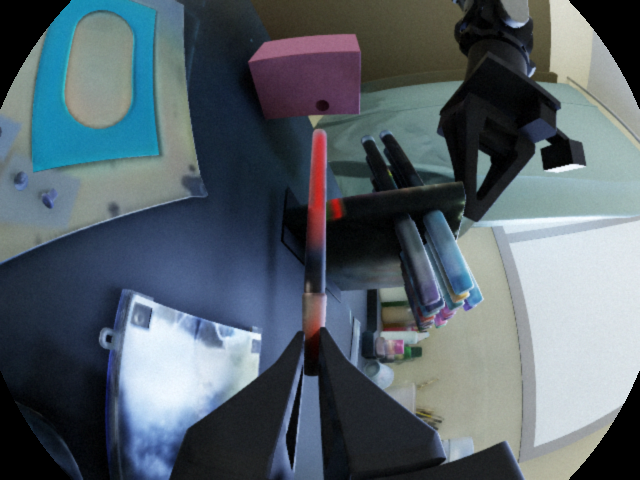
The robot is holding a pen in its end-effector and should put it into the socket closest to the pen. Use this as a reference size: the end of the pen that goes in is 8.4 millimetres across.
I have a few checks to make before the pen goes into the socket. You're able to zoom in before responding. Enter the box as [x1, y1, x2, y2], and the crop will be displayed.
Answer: [280, 80, 380, 180]
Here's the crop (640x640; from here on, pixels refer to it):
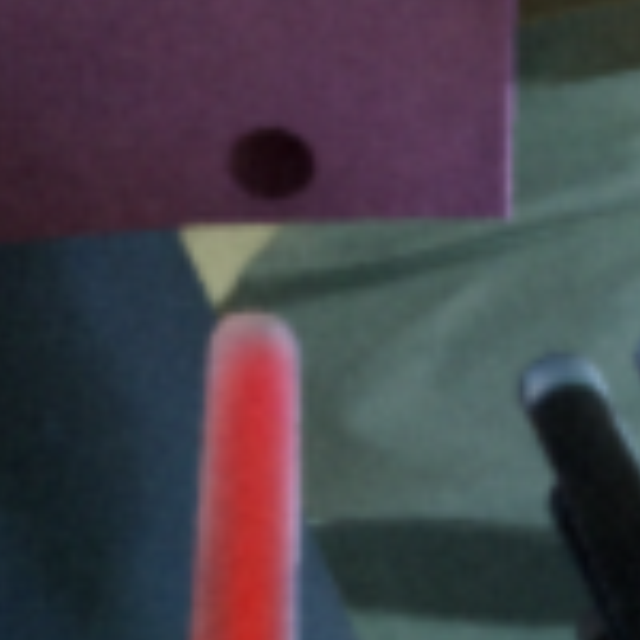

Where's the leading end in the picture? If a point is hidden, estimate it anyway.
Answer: (253, 329)

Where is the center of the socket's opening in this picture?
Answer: (271, 164)

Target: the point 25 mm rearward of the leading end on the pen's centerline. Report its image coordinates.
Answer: (245, 563)

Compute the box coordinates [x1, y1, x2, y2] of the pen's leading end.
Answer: [212, 304, 295, 353]

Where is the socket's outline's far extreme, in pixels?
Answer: (268, 200)

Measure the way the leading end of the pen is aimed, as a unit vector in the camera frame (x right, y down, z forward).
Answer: [0.03, -0.98, 0.21]

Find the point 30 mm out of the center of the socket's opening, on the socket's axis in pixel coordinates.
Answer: (257, 328)

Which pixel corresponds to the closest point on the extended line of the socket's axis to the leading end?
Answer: (256, 344)

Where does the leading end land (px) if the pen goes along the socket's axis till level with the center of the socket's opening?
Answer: (269, 150)

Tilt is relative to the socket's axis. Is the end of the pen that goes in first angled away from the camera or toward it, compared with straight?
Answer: toward

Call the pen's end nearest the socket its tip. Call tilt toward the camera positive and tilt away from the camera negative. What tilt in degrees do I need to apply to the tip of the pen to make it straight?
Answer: -14°

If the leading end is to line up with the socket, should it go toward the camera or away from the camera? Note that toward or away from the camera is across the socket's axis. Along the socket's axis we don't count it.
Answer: away
